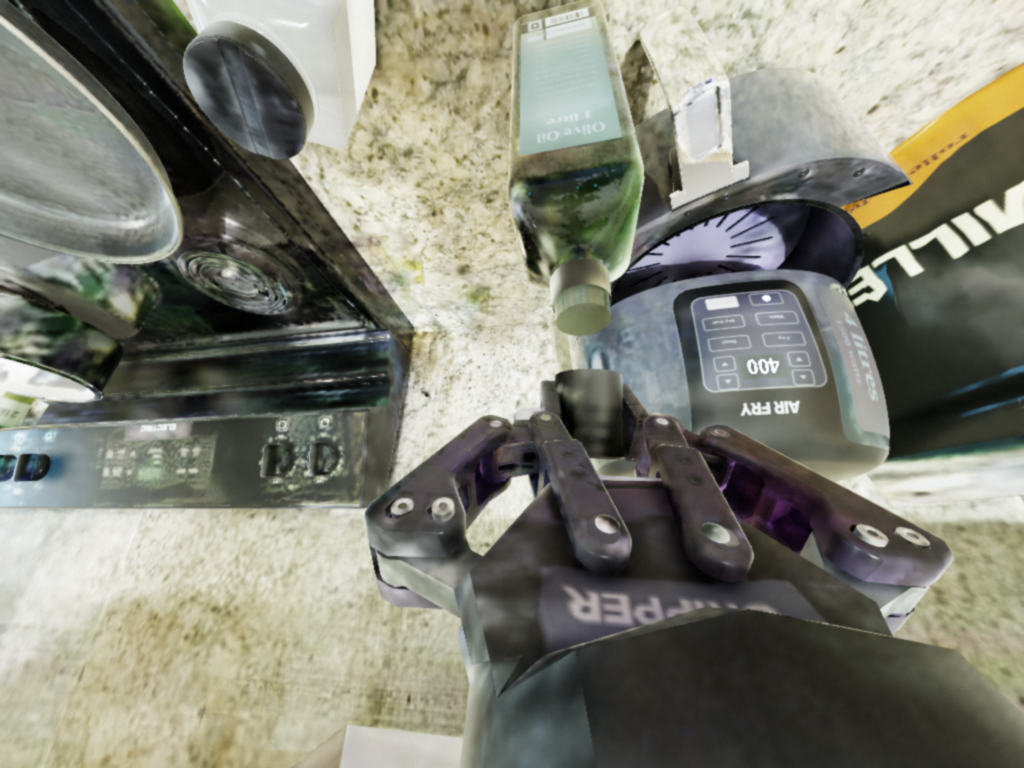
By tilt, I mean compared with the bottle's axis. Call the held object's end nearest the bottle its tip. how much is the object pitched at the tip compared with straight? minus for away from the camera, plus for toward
+14°
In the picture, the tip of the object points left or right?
right
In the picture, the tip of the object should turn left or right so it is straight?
left
